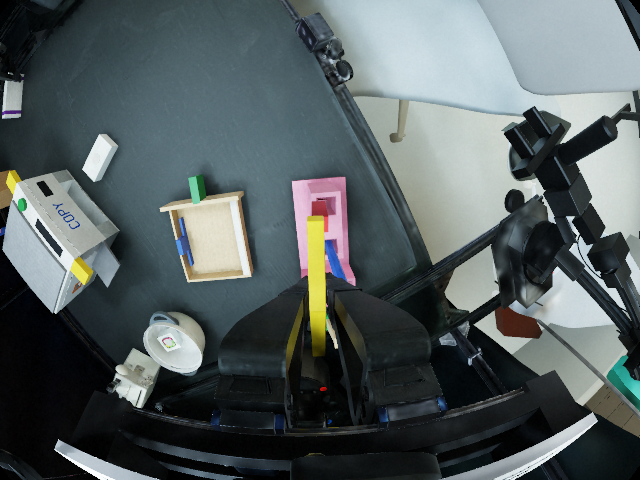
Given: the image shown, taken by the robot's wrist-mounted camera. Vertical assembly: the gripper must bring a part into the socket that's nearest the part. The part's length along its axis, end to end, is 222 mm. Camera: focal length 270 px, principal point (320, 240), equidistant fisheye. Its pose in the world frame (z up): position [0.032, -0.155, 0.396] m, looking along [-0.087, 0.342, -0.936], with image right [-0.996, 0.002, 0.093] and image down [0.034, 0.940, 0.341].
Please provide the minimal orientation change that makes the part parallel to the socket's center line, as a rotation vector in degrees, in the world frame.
[1, -4, 0]
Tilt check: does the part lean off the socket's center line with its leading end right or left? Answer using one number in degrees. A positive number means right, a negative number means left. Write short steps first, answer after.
Leading end at (318, 207)
50 mm back along its center line: (319, 221)
If it were straight, that would be at (323, 219)
The difference has a component of 3.5 px left
At about 1.08 px/mm, that's 3.5 / 1.08 = 3.2 mm
Its back end leans asin(3.2 / 50) = 4° that way, so its leading end points right
Final answer: 4
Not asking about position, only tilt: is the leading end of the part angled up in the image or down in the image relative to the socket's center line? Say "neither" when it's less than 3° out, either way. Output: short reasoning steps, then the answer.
Leading end at (318, 207)
50 mm back along its center line: (319, 221)
If it were straight, that would be at (323, 219)
The difference has a component of 1.3 px down in the image
At about 1.04 px/mm, that's 1.3 / 1.04 = 1.2 mm
Its back end leans asin(1.2 / 50) = 1° that way, so its leading end points up in the image
Final answer: neither
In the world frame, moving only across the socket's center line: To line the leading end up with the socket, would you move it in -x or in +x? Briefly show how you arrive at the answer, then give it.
Move right ≈ 10.8 mm, along [-1.00, 0.00, 0.00]
Move down in the image ≈ 2.1 mm, along [0.00, 1.00, 0.00]
x: 10.8 × -1.0 + 2.1 × 0.0 = -10.8 mm
Final answer: -x
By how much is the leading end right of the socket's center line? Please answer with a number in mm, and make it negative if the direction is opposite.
-10.8
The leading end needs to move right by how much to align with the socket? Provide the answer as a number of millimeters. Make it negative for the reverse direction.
10.8
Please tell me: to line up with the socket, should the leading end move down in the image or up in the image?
Down
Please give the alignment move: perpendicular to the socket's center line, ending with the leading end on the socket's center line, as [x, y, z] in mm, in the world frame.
[-10.8, 2.1, 0.0]
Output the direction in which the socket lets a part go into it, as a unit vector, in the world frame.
[0.00, 0.00, -1.00]
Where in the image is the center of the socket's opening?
(326, 206)
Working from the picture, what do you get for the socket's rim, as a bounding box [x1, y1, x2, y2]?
[316, 196, 336, 216]
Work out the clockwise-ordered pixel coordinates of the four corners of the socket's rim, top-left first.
(316, 198), (335, 196), (336, 215), (318, 216)
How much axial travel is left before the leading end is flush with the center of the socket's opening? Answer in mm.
Can't tell exactly from nearly end-on: about 0 to 25 mm. A look from the side would settle it.
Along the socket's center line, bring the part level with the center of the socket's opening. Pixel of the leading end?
(317, 205)
